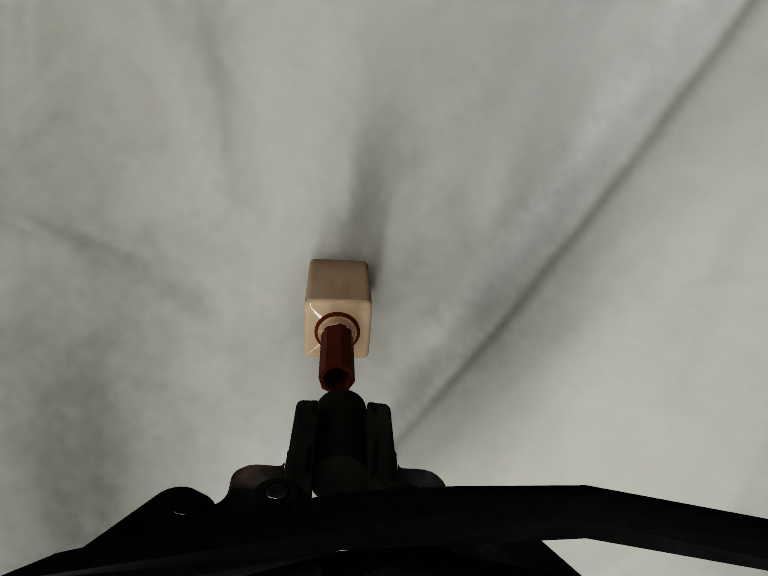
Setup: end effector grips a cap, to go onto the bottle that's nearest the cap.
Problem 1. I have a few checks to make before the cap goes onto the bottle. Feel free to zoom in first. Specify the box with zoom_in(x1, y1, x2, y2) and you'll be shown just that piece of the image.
zoom_in(250, 310, 450, 510)
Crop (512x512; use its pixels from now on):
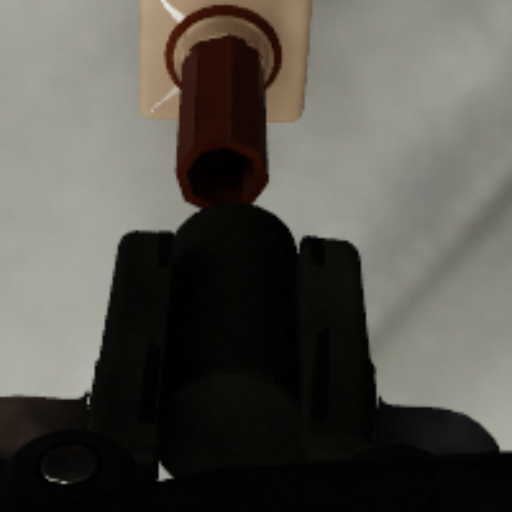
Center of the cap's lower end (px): x=233, y=257
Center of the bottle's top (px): x=222, y=177
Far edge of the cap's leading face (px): x=232, y=312
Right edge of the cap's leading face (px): x=297, y=257
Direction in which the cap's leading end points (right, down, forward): [-0.07, -0.35, 0.94]
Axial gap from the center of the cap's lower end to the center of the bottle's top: 11 mm
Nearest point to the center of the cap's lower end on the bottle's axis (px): x=221, y=228
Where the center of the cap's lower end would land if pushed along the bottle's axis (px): x=233, y=204

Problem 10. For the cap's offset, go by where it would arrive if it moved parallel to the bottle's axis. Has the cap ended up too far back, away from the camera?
Yes

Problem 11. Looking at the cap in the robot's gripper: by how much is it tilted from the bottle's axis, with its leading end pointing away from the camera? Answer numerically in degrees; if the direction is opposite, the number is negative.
6

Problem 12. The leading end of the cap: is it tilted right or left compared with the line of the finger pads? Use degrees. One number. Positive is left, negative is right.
0
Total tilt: 6°
